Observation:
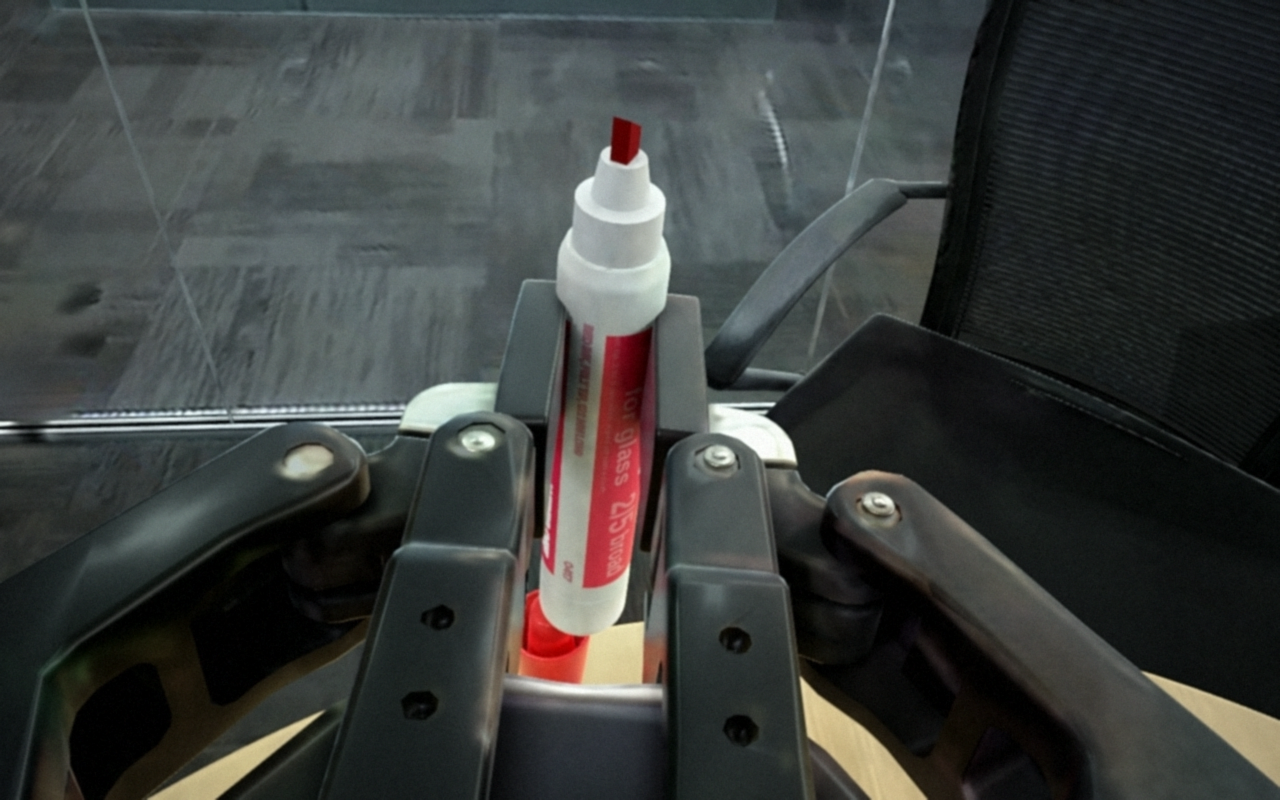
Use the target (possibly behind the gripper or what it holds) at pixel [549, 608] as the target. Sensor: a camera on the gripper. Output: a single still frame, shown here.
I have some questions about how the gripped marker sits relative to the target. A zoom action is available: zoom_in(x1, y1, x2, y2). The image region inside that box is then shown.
zoom_in(490, 500, 690, 700)
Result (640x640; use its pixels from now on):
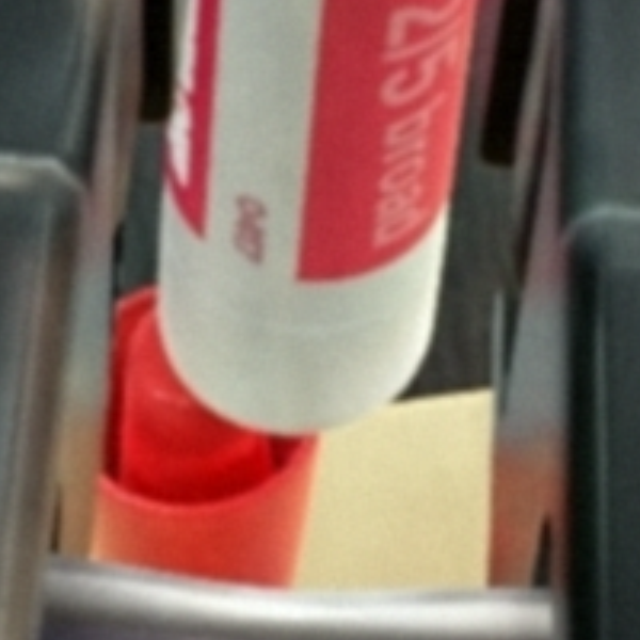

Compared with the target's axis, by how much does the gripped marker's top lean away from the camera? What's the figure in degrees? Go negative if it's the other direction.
-1.2

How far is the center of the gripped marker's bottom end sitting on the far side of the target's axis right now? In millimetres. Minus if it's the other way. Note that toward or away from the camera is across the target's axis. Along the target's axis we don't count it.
-2.3

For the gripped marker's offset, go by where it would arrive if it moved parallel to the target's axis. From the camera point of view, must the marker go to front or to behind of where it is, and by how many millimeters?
To behind, 2.3 mm

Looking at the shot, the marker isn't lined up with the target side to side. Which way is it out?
Right

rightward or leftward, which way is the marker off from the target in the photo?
rightward

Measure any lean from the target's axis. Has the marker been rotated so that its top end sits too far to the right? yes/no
yes

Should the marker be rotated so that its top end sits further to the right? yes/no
no
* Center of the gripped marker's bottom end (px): (294, 320)
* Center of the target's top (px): (191, 348)
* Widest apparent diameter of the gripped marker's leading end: 271 px
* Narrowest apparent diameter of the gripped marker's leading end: 229 px
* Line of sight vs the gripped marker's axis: 33.9°
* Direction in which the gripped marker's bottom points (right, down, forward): [-0.10, 0.71, 0.69]
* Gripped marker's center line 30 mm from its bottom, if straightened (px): (295, 28)
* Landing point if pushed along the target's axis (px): (294, 374)
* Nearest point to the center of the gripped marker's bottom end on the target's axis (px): (189, 294)
